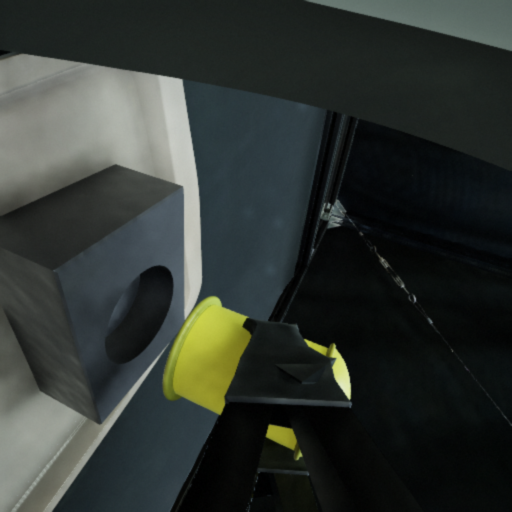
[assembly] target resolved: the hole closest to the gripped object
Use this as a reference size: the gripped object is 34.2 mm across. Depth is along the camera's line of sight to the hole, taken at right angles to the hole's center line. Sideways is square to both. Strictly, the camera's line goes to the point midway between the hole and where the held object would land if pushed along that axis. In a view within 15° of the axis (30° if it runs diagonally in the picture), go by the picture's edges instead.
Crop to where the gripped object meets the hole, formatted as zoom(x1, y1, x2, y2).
zoom(60, 220, 260, 420)
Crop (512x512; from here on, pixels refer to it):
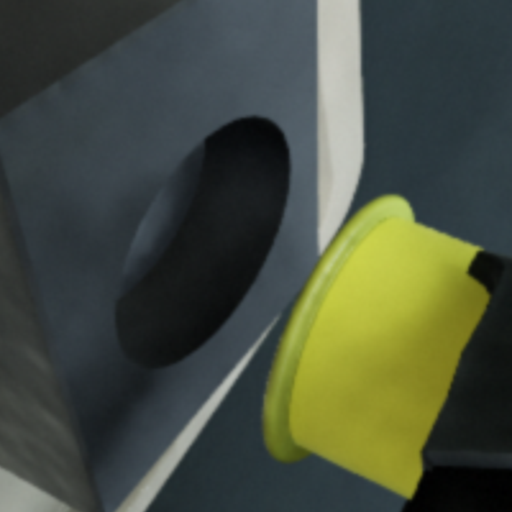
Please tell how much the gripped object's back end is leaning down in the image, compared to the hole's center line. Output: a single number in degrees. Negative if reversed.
-1
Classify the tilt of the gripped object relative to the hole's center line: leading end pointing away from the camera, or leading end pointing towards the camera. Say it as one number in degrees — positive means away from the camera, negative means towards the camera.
1
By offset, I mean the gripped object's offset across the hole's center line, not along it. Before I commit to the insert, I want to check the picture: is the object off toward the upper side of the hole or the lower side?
It's off toward the lower side in the picture.
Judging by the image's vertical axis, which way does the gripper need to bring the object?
Up
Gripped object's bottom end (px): [341, 322]
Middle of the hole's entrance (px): [213, 241]
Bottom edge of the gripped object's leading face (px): [279, 459]
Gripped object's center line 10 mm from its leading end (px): [412, 353]
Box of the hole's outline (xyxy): [115, 116, 290, 368]
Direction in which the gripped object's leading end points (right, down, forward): [-0.91, -0.31, 0.26]
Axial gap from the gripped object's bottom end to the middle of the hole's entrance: 21.1 mm
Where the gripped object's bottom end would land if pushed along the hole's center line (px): [202, 258]
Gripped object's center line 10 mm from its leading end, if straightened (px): [412, 354]
